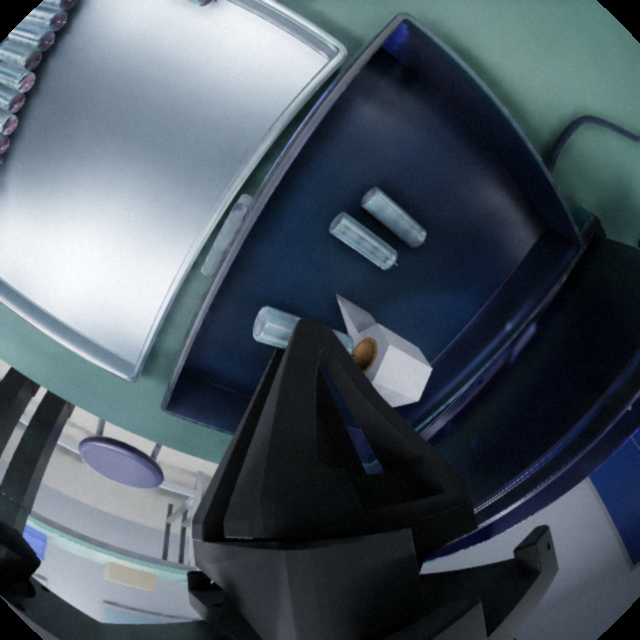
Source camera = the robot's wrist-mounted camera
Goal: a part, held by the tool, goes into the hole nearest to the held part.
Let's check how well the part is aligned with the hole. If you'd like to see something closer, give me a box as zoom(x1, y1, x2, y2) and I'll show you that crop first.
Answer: zoom(230, 240, 410, 420)
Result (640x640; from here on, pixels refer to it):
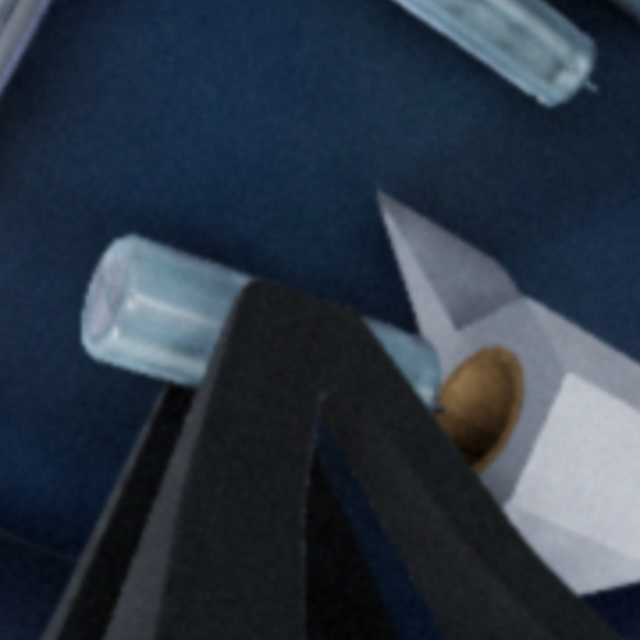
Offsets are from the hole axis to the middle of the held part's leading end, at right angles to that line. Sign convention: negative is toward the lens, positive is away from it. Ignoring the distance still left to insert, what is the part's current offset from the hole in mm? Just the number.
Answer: 1.9
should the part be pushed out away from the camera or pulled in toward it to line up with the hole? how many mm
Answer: pulled in toward the camera, 1.9 mm
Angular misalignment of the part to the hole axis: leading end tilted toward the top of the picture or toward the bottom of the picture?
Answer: up
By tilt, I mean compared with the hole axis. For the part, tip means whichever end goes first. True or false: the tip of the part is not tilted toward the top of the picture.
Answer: False
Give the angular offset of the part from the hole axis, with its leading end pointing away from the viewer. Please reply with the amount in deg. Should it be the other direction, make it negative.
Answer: 4
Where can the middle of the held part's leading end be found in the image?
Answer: (436, 399)
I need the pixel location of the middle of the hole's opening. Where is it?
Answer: (472, 413)
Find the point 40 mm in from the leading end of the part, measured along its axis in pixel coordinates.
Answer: (145, 306)
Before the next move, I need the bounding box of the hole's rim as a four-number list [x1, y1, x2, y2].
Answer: [432, 358, 515, 470]
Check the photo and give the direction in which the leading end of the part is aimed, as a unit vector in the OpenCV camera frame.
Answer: [0.82, 0.30, 0.48]
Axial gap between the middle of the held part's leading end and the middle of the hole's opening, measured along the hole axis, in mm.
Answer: 4.5 mm
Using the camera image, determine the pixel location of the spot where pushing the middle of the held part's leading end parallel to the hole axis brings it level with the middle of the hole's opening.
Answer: (462, 412)
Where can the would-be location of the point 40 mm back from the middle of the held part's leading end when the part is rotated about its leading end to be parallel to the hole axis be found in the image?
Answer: (156, 258)
